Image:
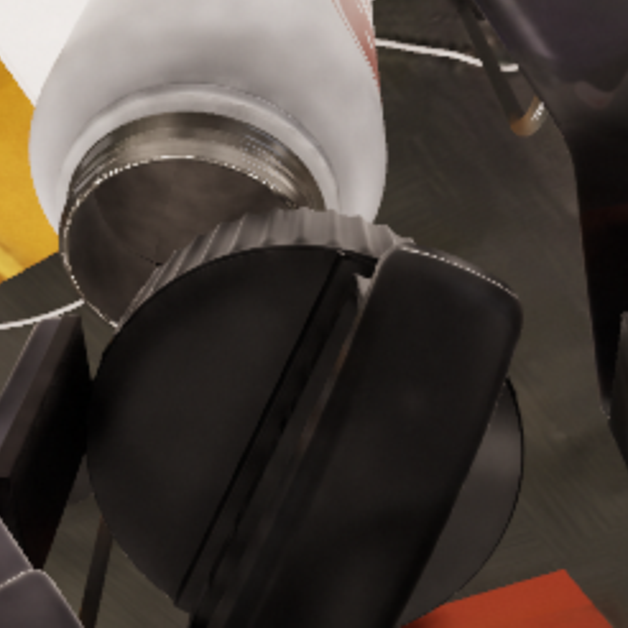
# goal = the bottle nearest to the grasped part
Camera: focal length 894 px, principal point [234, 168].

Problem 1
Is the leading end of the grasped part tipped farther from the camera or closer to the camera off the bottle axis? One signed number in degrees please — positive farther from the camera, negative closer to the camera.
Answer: +22

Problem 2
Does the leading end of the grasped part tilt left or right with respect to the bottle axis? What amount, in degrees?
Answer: 3 degrees right

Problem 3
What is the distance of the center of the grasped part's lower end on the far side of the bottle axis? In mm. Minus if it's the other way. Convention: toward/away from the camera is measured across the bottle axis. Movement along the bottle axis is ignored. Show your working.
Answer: Leading end at [302, 388], bottle at [188, 263]
Gap along the axis ≈ 38.1 mm
Pushed straight on, it lands at [305, 253]
Its miss has a component of 22.5 px closer to the camera
Scale that way ≈ 3.52 px/mm
Offset = 22.5 / 3.52 = 6.4 mm
Answer: -6.4
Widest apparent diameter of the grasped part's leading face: 380 px
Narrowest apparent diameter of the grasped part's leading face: 346 px
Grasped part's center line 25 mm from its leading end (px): [298, 461]
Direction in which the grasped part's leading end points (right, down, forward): [0.10, -0.21, 0.97]
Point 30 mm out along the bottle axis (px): [169, 363]
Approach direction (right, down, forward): [0.08, -0.56, 0.82]
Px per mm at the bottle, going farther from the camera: 3.5
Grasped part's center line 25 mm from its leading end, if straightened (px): [299, 508]
